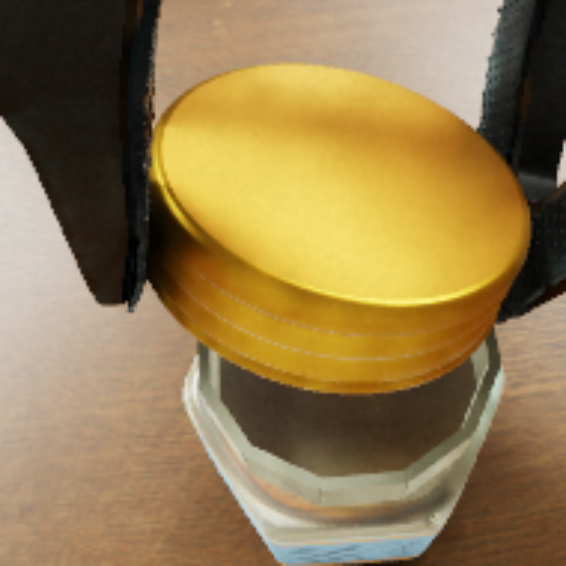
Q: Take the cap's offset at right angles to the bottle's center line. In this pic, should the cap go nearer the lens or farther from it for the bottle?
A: Nearer

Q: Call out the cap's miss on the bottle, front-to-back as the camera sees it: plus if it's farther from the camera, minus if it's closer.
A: +8.3 mm

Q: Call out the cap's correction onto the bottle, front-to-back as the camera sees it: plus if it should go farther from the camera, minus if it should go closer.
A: -8.3 mm

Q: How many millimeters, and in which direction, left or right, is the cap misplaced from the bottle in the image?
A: 2.9 mm, left

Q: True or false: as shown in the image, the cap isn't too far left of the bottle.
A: False

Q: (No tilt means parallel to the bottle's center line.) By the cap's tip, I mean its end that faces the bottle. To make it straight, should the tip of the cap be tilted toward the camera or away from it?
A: The tip should be tilted 15° away from the camera.

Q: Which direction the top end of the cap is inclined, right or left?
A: It is inclined to the right.

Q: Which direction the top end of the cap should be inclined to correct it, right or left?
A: It should be inclined to the left.

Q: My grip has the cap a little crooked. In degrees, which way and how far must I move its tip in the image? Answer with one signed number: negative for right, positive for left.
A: -12°
